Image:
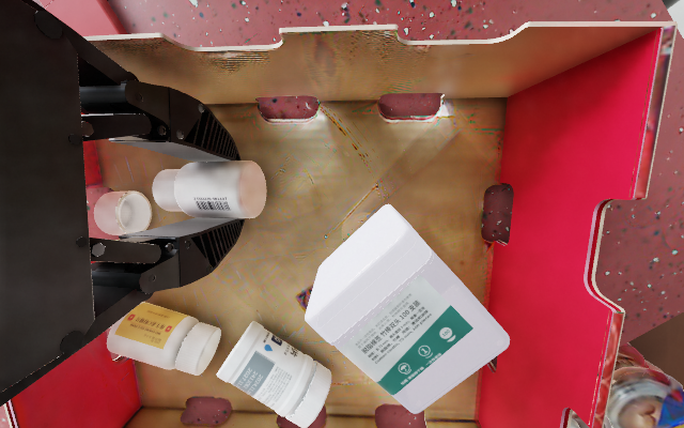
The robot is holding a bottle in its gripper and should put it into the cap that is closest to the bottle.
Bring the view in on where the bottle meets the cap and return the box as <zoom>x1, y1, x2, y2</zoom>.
<zoom>0, 30, 280, 310</zoom>
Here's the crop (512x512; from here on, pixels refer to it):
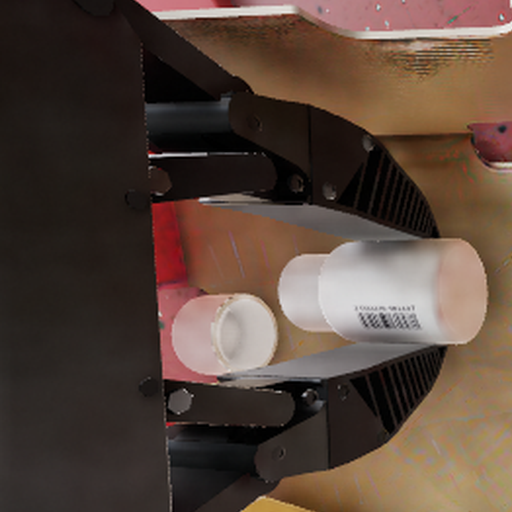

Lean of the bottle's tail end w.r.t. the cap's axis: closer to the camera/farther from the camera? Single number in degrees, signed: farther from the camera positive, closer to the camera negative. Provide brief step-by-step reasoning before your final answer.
Leading end at x=311, y=293
50 mm back along its center line: x=444, y=291
If it were straight, that would be at x=454, y=291
The difference has a component of 8.7 px closer to the camera
At about 1.26 px/mm, that's 8.7 / 1.26 = 6.9 mm
Its tail end leans asin(6.9 / 50) = 8° that way, so its leading end points farther from the camera
Final answer: -8

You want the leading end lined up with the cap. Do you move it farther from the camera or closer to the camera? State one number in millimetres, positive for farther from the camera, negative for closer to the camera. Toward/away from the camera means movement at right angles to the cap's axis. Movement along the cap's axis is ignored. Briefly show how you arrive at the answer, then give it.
Leading end at x=311, y=293, cap at x=247, y=334
Gap along the axis ≈ 34.4 mm
Pushed straight in, it lands at x=216, y=294
Its miss has a component of 28.6 px closer to the camera
Scale that way ≈ 2.35 px/mm
Offset = 28.6 / 2.35 = 12.2 mm
Final answer: +12.2
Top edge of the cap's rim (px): x=245, y=299
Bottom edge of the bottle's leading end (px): x=313, y=331
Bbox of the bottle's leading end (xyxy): [278, 254, 340, 330]
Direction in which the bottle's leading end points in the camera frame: [-0.98, -0.01, 0.20]
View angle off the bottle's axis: 46°
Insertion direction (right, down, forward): [-1.00, 0.01, 0.06]
